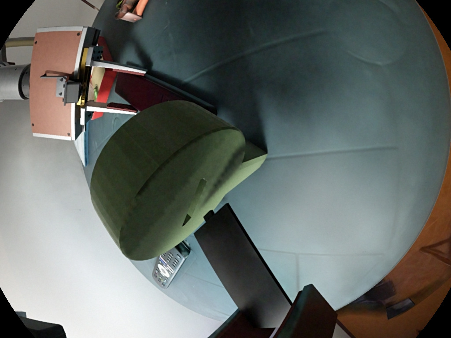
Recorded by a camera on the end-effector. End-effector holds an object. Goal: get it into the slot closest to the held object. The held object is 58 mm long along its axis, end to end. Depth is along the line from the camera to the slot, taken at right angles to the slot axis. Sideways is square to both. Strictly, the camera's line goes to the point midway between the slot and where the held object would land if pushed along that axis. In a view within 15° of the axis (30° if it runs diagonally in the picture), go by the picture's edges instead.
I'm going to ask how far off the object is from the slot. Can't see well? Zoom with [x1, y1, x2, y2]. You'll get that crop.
[140, 78, 400, 338]
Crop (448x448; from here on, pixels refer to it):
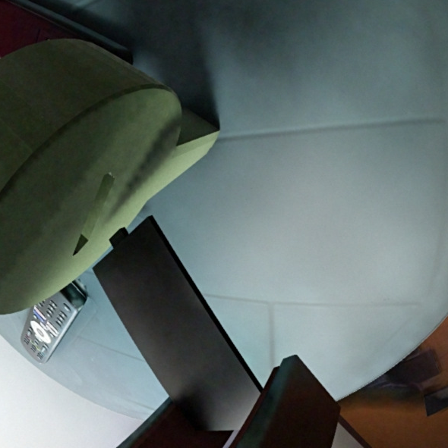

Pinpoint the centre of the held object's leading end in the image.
[116, 233]

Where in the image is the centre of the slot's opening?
[93, 216]

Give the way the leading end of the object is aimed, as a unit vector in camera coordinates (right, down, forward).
[-0.50, -0.77, 0.39]

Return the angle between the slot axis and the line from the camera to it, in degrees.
71°

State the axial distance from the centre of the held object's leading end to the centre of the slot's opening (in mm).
7.4 mm

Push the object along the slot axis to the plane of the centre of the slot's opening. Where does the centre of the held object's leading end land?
[95, 214]

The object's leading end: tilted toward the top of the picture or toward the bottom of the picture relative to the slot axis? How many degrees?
up, 19°

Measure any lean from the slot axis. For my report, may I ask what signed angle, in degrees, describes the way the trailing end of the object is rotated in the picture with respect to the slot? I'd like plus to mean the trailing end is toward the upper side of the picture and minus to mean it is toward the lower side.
-19°

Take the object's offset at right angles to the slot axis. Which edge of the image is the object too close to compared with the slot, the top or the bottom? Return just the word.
top

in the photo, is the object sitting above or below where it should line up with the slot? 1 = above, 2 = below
1

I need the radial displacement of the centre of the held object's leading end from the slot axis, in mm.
0.8 mm
